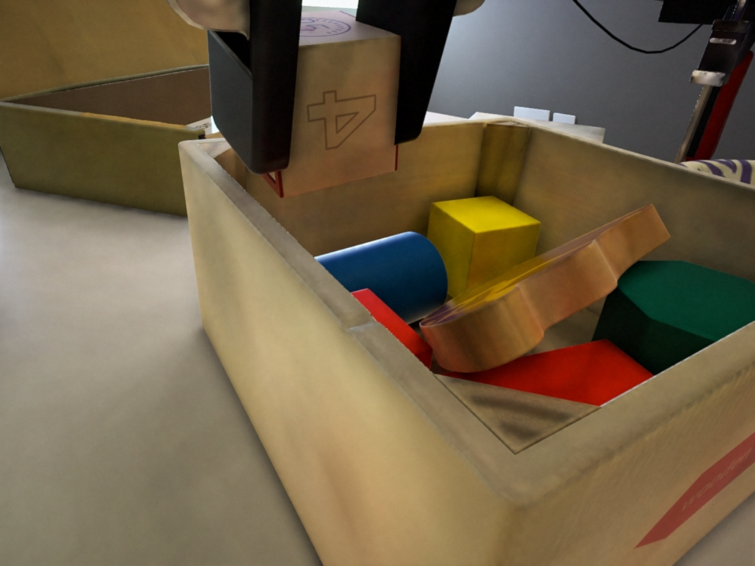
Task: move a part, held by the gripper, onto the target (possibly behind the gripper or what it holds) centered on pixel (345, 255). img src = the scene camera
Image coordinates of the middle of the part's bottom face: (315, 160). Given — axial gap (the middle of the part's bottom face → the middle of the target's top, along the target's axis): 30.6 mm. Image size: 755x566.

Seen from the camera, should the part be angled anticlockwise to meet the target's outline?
Yes
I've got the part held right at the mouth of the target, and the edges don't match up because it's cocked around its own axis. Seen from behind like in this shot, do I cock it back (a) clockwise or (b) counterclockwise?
b
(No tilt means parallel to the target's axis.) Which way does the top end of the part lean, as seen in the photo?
Left
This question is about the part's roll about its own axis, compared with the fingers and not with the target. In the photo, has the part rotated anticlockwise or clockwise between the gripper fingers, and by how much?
It has rotated 7° clockwise between the fingers.
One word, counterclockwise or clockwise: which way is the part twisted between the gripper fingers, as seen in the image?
clockwise
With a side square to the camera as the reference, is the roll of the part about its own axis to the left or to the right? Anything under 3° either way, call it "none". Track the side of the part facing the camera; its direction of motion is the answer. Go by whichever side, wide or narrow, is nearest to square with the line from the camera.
Right
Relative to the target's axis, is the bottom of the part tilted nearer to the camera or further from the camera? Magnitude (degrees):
Further, 9°
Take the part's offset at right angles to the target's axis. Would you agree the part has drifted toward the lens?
Yes
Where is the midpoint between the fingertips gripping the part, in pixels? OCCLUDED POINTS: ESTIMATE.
(321, 135)
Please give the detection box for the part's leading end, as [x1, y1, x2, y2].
[237, 130, 398, 200]
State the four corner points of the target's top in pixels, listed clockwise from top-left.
(239, 273), (411, 228), (434, 240), (257, 292)
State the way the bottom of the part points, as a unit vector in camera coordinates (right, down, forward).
[-0.04, 0.78, 0.63]
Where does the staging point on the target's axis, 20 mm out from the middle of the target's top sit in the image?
(348, 190)
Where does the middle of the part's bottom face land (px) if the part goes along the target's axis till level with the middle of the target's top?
(316, 271)
